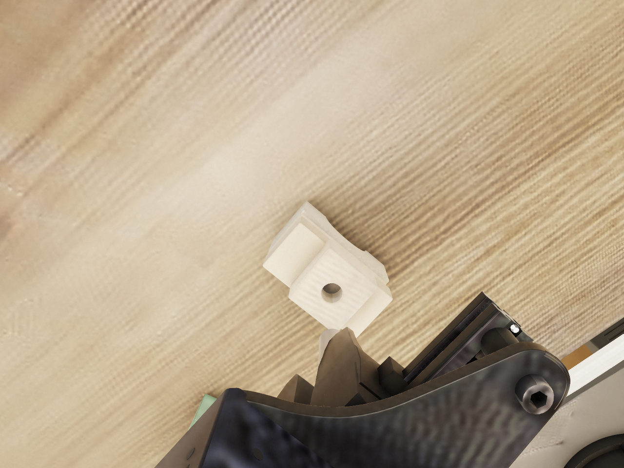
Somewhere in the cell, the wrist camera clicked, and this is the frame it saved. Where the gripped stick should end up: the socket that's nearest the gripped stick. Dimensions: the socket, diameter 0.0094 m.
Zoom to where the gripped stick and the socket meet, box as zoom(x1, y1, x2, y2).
zoom(240, 260, 400, 420)
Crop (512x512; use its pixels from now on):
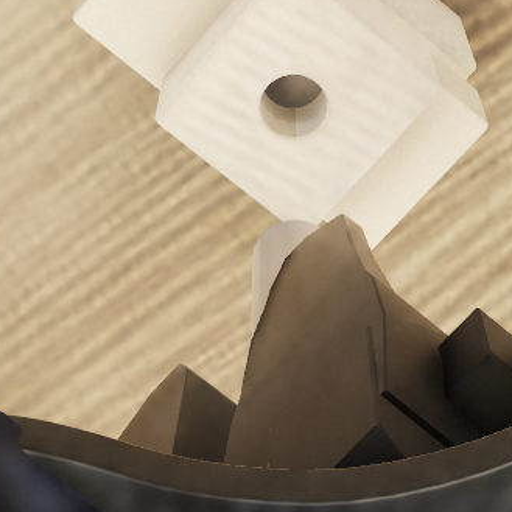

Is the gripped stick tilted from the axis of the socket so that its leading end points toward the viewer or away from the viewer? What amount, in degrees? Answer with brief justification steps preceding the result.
If it were straight, the gripped stick would be seen about 26° from end-on
It's seen about 26° from end-on
Its tail end leans 26 - 26 = 0°
Answer: 0°

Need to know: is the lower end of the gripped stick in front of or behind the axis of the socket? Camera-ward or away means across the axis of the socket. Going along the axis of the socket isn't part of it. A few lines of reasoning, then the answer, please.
Leading end at (295, 258), socket at (293, 108)
Gap along the axis ≈ 57.9 mm
Pushed straight in, it lands at (291, 77)
Its miss has a component of 31.0 px toward the viewer
Scale that way ≈ 6.66 px/mm
Offset = 31.0 / 6.66 = 4.7 mm
Answer: in front

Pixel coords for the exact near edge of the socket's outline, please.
(293, 75)

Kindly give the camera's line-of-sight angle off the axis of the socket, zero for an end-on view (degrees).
21°

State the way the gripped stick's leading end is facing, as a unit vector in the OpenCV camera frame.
[0.02, -0.24, 0.97]

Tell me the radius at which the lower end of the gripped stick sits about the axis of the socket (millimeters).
4.7 mm
